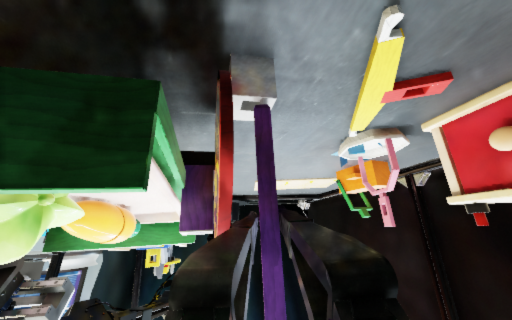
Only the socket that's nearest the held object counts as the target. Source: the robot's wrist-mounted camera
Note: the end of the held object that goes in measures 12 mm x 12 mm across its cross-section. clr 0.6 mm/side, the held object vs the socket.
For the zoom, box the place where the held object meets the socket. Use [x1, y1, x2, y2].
[220, 70, 320, 170]
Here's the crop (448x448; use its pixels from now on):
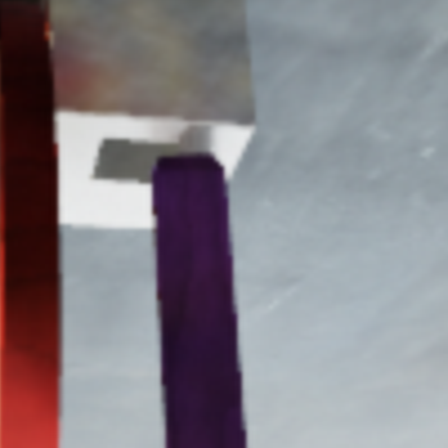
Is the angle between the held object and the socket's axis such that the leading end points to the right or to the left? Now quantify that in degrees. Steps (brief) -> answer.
Leading end at (186, 167)
30 mm back along its center line: (197, 337)
If it were straight, that would be at (197, 334)
The difference has a component of 0.0 px to the left
At about 6.35 px/mm, that's 0.0 / 6.35 = 0.0 mm
Its rear end leans asin(0.0 / 30) = 0° that way
So: 0°
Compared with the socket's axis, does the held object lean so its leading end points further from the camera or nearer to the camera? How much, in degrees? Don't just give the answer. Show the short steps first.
If it were straight, the held object would be seen about 58° from end-on
It's seen about 61° from end-on
Its rear end leans 61 - 58 = 3° further from the camera, so its leading end points nearer to the camera
So: nearer, 3°
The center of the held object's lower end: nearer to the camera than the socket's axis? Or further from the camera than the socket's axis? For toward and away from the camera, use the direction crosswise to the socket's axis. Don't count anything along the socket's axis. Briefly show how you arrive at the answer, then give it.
Leading end at (186, 167), socket at (134, 162)
Gap along the axis ≈ 3.0 mm
Pushed straight in, it lands at (185, 151)
Its miss has a component of 7.3 px nearer to the camera
Scale that way ≈ 3.27 px/mm
Offset = 7.3 / 3.27 = 2.2 mm
So: nearer
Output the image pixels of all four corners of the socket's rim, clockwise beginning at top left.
(101, 137), (181, 143), (164, 185), (90, 180)
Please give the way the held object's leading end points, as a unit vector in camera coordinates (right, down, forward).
[-0.05, -0.96, 0.26]
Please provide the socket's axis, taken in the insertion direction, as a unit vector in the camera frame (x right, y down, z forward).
[-0.05, -0.95, 0.30]
